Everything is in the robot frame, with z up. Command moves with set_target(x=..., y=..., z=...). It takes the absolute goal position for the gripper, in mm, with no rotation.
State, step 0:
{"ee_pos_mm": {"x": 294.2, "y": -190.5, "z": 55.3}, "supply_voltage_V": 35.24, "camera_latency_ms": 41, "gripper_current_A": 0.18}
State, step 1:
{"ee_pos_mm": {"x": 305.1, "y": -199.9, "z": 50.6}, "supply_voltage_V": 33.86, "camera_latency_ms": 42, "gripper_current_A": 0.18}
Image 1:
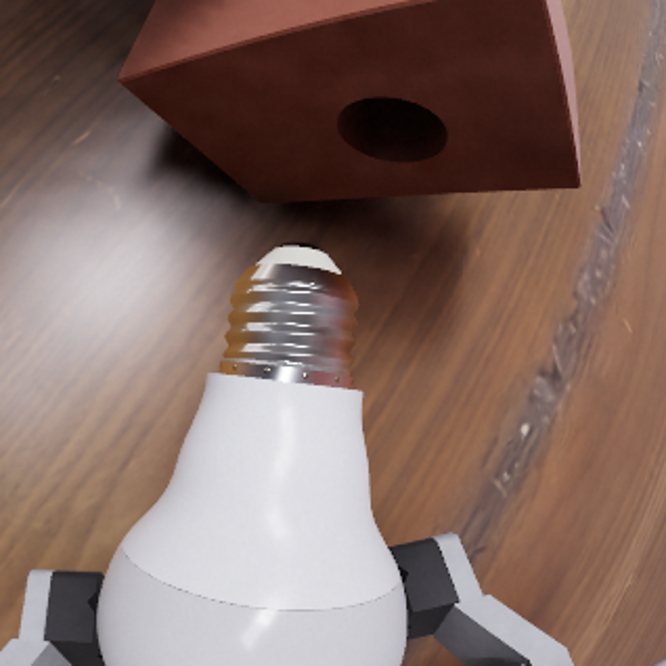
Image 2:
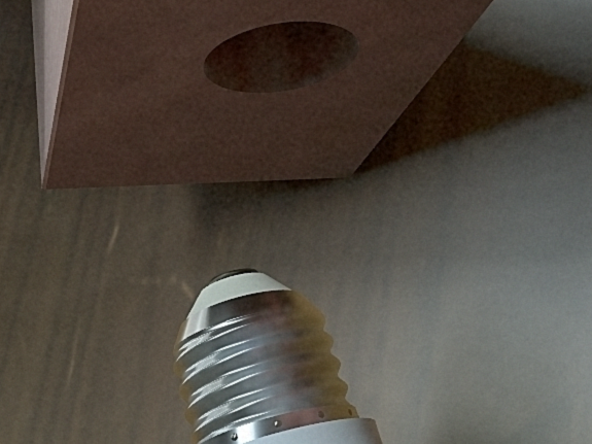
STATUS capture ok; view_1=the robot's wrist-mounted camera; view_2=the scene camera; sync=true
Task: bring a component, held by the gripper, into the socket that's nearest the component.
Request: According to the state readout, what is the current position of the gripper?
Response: {"x": 305.1, "y": -199.9, "z": 50.6}

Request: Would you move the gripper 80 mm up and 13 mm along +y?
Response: set_target(x=305.1, y=-186.9, z=130.6)
